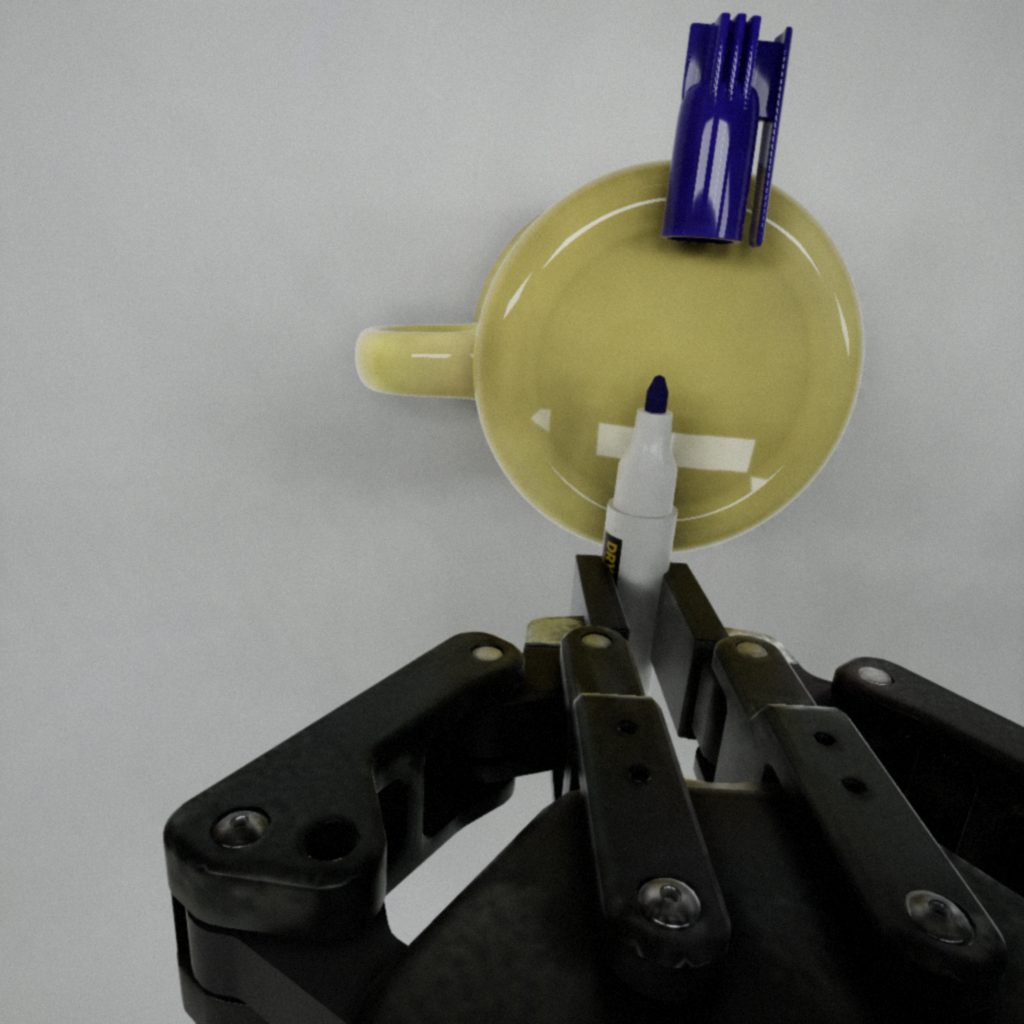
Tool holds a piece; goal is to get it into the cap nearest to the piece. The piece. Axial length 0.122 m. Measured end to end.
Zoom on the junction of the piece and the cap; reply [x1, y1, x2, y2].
[440, 90, 860, 510]
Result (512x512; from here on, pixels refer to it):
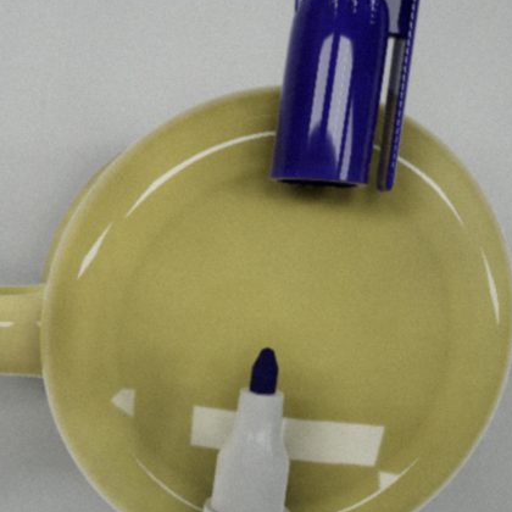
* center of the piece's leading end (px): [268, 347]
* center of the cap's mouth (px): [317, 183]
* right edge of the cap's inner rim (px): [358, 185]
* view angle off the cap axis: 86°
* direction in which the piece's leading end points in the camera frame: [0.07, -0.94, -0.34]
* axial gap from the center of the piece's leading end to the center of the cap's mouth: 2.65 cm
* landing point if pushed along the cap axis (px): [290, 178]

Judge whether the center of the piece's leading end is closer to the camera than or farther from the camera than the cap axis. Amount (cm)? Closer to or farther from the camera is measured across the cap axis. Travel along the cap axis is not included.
Unclear from this view: probably between 0.90 cm closer and 0.20 cm farther. I'd look again from closer, or from another side.

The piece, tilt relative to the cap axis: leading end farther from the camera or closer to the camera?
closer

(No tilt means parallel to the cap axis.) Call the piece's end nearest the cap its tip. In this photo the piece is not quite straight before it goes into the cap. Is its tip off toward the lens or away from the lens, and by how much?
Toward the lens, 3°
